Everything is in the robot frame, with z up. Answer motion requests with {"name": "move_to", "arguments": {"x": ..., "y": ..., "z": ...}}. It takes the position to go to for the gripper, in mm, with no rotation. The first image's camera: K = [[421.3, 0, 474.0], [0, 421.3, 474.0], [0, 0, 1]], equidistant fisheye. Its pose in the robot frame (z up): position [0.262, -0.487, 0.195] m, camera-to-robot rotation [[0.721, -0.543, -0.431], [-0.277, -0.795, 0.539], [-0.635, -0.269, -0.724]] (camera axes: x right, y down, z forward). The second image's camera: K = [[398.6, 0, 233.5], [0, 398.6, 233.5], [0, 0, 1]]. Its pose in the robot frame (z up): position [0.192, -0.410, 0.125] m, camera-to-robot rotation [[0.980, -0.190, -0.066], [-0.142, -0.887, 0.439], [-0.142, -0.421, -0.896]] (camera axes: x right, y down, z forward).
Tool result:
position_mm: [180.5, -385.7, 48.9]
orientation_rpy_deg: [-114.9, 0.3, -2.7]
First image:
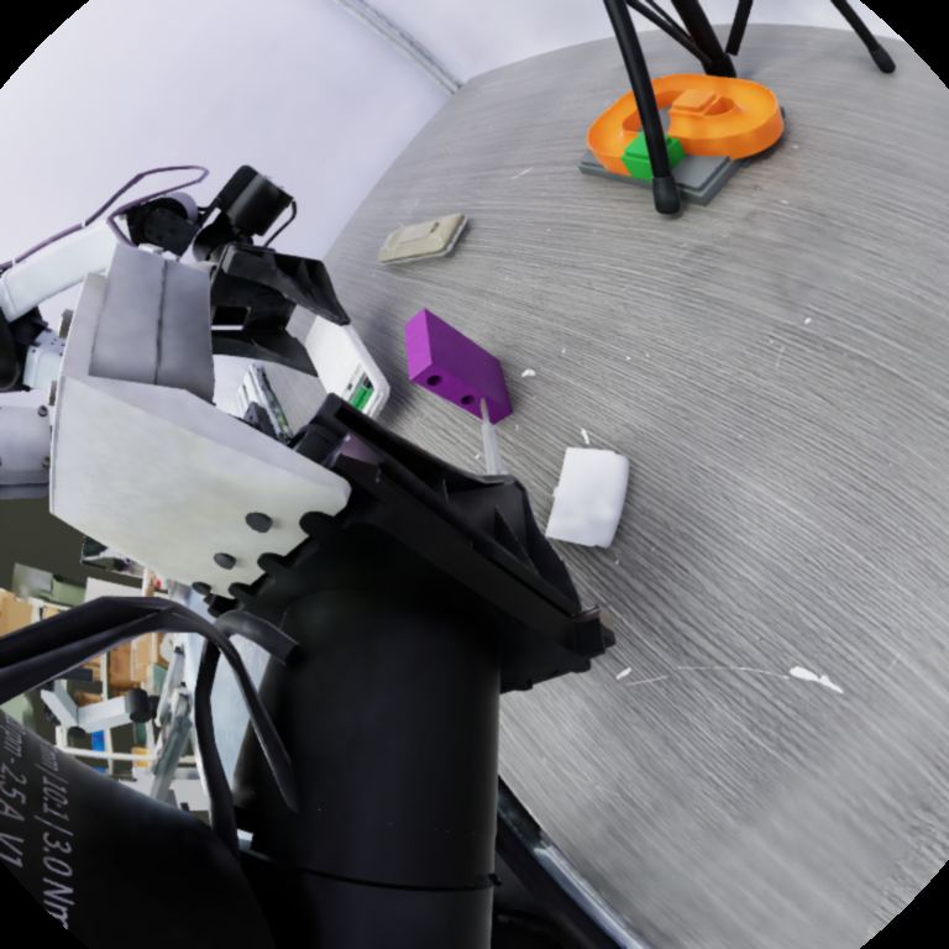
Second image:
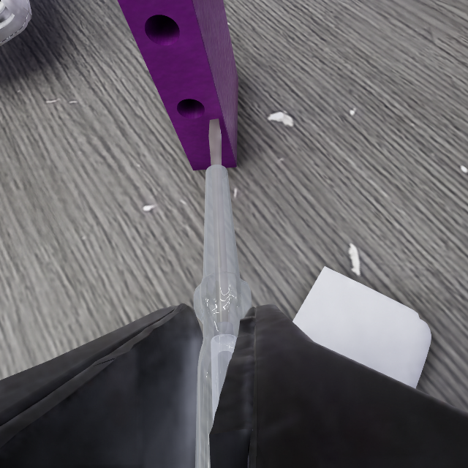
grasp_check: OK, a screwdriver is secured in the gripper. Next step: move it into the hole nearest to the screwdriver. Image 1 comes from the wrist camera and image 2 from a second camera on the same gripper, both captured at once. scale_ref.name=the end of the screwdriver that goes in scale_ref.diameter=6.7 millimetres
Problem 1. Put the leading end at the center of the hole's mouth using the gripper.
{"name": "move_to", "arguments": {"x": 174.3, "y": -383.8, "z": 53.6}}

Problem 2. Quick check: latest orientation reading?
[-114.9, 0.3, -2.7]
